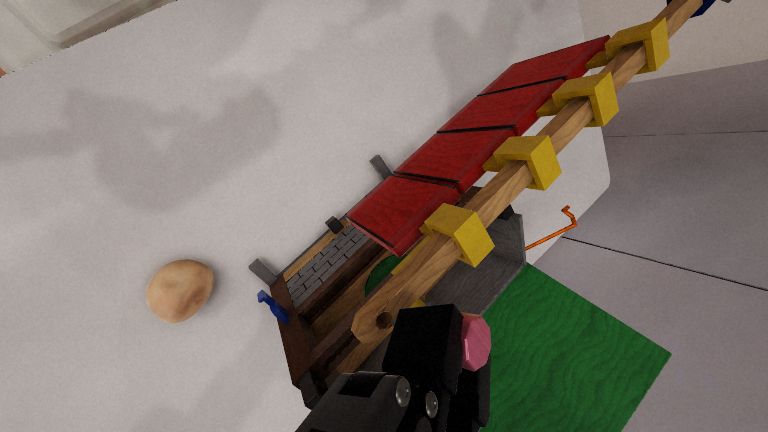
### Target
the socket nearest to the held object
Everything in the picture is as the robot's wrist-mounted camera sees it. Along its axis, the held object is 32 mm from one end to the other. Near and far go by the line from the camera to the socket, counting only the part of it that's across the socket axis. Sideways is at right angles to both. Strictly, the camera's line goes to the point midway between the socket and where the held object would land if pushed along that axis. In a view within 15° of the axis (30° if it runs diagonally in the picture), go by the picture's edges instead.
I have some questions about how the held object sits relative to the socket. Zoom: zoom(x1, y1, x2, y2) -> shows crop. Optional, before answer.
zoom(330, 280, 430, 380)
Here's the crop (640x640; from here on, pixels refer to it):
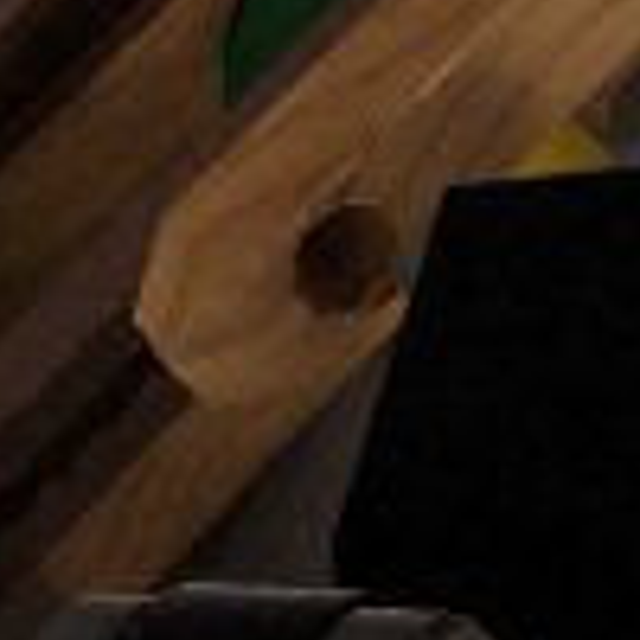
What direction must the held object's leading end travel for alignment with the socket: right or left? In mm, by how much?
1.7 mm left
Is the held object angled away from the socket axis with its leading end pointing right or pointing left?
left
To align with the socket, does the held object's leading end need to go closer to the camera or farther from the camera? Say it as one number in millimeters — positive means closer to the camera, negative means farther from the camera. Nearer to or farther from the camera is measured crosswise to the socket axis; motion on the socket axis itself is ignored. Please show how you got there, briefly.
Leading end at [405, 272], socket at [347, 256]
Gap along the axis ≈ 4.2 mm
Pushed straight in, it lands at [369, 233]
Its miss has a component of 0.5 px closer to the camera
Scale that way ≈ 14.24 px/mm
Offset = 0.5 / 14.24 = 0.0 mm
Answer: 0.0
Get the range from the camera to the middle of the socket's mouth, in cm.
10.9 cm
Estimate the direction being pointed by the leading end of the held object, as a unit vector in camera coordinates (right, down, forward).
[-0.69, 0.09, 0.72]
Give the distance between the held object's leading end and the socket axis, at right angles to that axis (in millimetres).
1.7
